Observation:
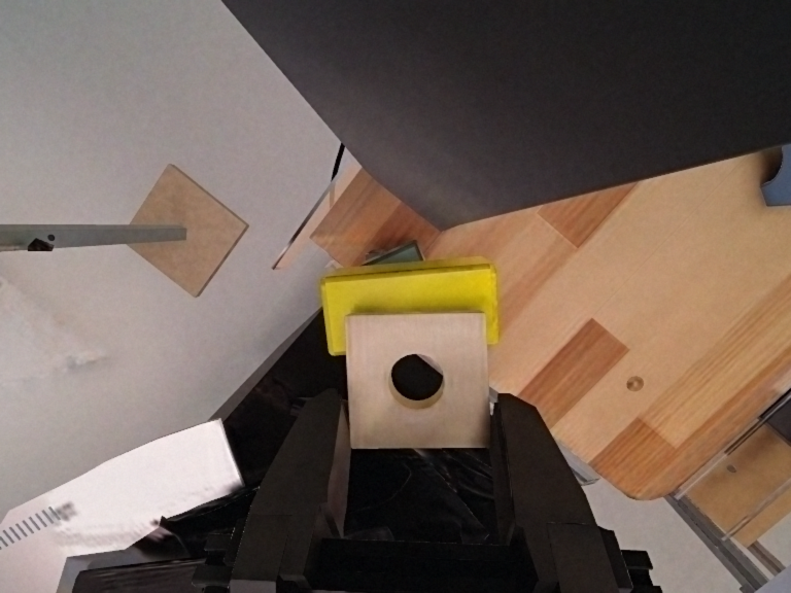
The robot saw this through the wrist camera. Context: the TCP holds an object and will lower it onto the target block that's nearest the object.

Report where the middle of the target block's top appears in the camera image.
[409, 311]
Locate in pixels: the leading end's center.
[418, 373]
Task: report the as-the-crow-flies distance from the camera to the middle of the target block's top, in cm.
13.6 cm
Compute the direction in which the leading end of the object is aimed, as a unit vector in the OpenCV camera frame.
[0.08, -0.03, 1.00]
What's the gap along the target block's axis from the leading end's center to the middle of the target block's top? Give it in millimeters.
Hard to tell from nearly end-on: roughly 0 to 10 mm. A look from the side would help.
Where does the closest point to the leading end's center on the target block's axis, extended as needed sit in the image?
[409, 315]
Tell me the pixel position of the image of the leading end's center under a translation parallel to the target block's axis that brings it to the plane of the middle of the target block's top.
[418, 367]
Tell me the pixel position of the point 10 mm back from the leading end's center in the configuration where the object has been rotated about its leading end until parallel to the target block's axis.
[417, 385]
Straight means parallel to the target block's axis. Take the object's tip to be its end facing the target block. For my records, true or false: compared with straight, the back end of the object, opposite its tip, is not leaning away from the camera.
True
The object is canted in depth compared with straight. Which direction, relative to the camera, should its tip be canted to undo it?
Toward the camera
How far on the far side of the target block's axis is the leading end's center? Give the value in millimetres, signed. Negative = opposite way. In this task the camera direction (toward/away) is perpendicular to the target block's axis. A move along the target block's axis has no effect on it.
19.7
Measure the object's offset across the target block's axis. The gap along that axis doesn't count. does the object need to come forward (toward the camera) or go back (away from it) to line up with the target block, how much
forward, 19.7 mm
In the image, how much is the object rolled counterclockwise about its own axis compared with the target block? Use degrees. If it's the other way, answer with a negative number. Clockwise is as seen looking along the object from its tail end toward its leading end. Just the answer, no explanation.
-2
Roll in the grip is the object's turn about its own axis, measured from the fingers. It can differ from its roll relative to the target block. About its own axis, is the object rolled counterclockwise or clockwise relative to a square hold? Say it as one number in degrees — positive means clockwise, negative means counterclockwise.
-1
